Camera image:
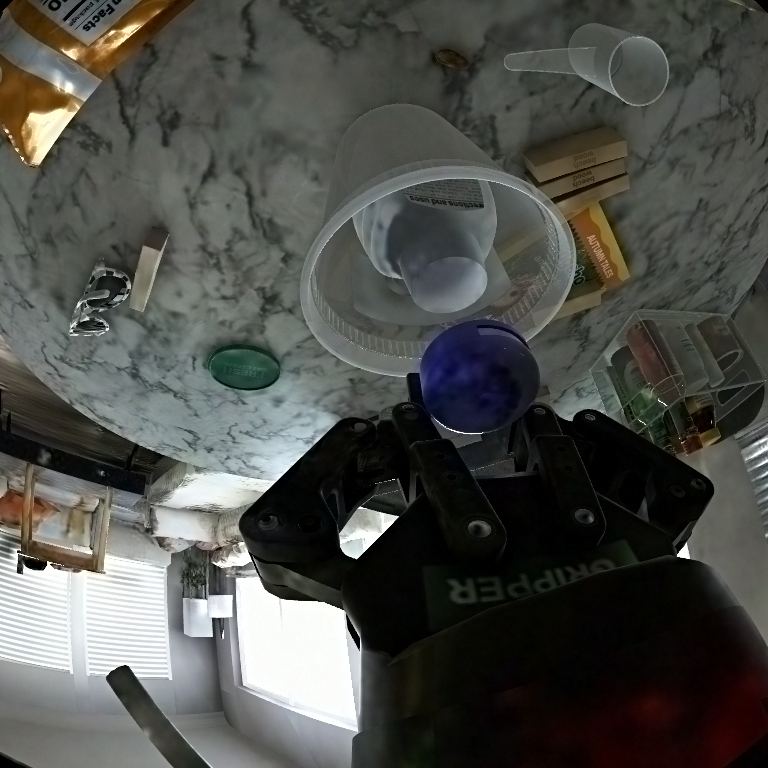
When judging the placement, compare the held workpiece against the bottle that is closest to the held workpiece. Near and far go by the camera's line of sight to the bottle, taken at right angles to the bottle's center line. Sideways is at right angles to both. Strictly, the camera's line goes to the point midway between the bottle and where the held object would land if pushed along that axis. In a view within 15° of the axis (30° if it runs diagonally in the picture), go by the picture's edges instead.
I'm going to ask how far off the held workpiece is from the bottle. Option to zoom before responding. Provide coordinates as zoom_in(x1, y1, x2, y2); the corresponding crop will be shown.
zoom_in(320, 210, 590, 480)
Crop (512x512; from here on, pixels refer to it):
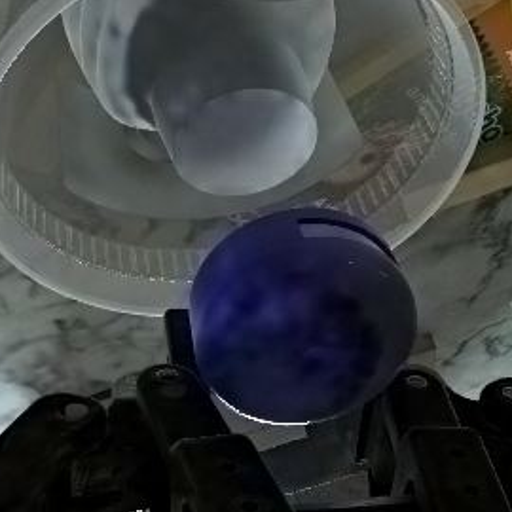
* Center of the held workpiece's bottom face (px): [295, 299]
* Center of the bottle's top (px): [245, 146]
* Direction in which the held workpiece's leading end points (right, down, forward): [-0.01, -0.65, 0.76]
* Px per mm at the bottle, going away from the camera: 3.4
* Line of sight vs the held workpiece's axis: 40°

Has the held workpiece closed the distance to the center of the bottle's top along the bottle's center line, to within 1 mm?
No
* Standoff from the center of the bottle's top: 32.4 mm
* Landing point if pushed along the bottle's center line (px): [257, 173]
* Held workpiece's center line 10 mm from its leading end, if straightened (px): [308, 346]

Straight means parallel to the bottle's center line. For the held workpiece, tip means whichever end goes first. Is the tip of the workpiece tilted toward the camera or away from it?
away

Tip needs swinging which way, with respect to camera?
Toward the camera.

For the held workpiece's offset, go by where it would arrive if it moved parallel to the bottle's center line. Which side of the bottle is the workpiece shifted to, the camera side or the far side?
The far side, 9.0 mm.

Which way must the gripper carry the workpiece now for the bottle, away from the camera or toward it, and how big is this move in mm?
Toward the camera, 9.0 mm.
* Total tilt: 19°
